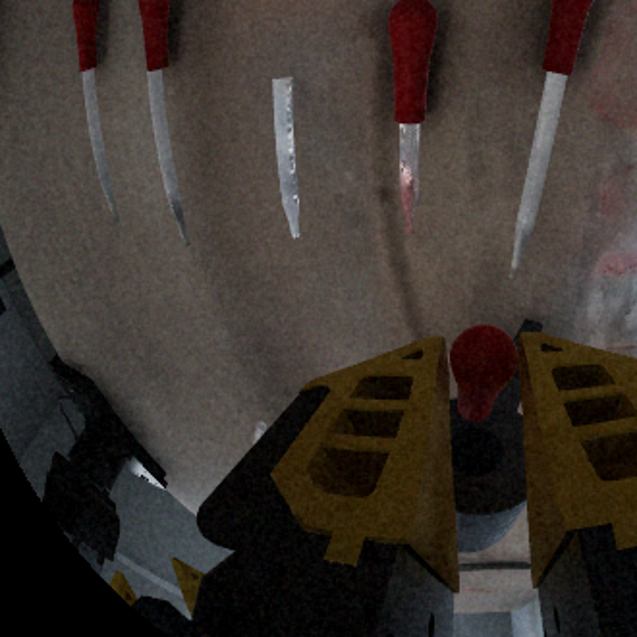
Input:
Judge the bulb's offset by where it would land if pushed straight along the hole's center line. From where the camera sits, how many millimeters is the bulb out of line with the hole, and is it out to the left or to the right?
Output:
3 mm, to the left
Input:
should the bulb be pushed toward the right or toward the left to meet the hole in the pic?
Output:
toward the right
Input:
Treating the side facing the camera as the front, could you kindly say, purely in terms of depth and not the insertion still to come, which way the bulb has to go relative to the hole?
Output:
Toward the front
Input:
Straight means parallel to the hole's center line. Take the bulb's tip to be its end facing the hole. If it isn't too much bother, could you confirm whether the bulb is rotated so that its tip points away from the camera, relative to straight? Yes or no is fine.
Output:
Yes
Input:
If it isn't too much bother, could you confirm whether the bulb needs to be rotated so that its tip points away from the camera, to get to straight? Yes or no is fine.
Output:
No
